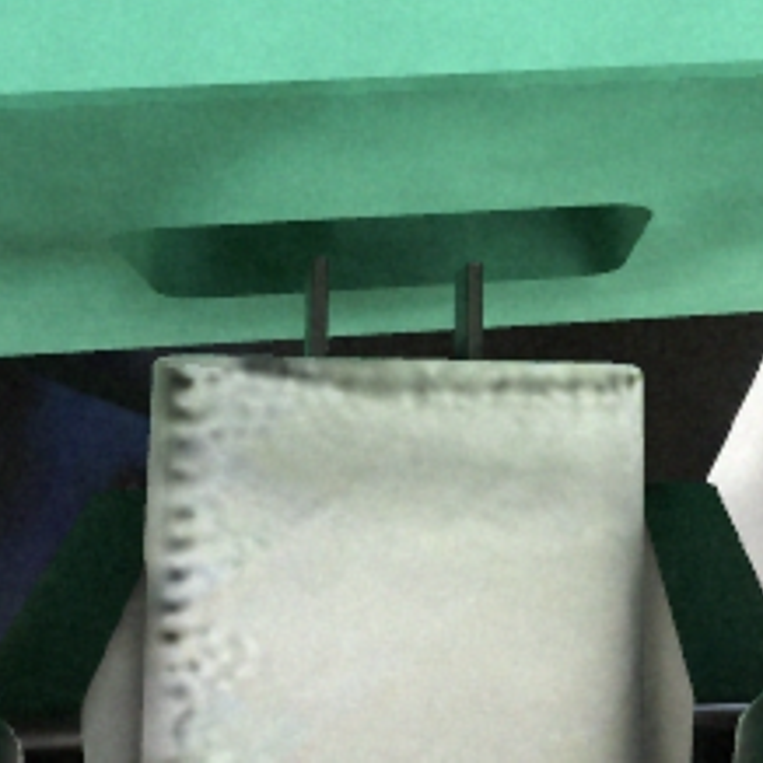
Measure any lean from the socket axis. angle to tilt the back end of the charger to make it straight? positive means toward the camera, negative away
+3°

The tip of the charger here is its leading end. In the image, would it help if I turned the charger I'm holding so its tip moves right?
No
